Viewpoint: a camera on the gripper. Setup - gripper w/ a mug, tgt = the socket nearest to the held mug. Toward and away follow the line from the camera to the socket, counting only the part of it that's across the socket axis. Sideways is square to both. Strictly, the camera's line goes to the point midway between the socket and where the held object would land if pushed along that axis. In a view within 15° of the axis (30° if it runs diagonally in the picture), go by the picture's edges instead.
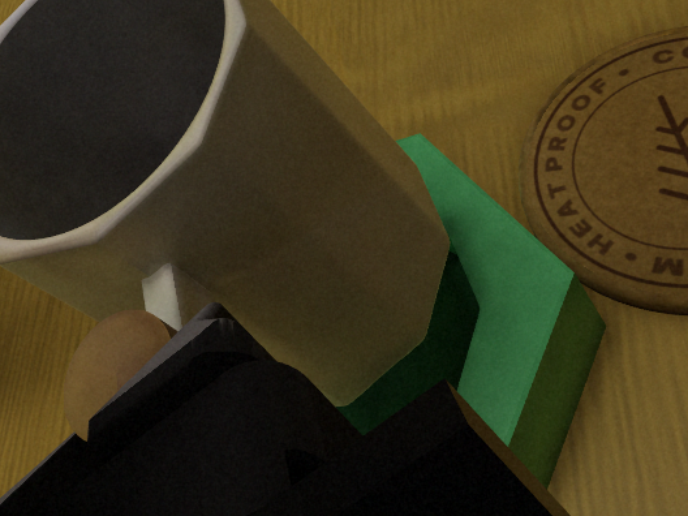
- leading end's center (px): (308, 270)
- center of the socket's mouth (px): (330, 324)
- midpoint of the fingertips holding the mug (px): (187, 374)
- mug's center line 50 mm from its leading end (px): (213, 194)
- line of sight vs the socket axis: 34.9 deg

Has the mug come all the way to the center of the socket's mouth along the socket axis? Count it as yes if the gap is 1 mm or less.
no
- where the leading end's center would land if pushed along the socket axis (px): (346, 308)

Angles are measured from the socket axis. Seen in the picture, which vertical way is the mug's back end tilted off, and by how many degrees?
Down, 4.0°

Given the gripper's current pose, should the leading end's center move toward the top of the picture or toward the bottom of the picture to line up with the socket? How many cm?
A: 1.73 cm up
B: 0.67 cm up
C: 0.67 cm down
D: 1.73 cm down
C

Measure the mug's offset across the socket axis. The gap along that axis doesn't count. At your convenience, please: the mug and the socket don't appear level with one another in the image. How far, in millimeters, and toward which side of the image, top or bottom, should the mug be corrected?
Toward the bottom, 6.7 mm
